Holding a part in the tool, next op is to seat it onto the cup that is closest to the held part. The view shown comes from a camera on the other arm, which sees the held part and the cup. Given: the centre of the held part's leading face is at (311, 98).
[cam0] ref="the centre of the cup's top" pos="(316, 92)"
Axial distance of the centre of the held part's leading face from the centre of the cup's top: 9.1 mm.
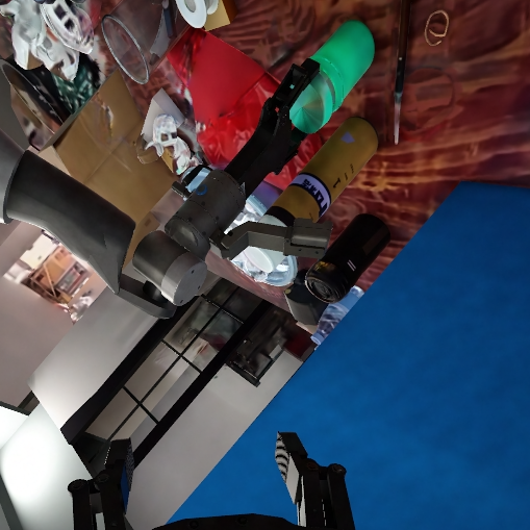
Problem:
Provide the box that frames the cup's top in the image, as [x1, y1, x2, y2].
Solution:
[296, 64, 337, 117]
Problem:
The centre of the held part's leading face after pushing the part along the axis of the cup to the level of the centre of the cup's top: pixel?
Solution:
(315, 92)
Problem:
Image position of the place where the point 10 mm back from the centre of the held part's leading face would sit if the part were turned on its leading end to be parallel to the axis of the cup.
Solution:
(305, 104)
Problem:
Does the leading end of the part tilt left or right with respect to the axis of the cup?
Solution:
Right
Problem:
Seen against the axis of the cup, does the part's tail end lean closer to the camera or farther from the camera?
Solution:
Farther
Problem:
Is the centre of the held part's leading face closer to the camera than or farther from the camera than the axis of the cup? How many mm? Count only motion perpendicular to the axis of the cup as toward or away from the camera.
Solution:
0.3 mm farther
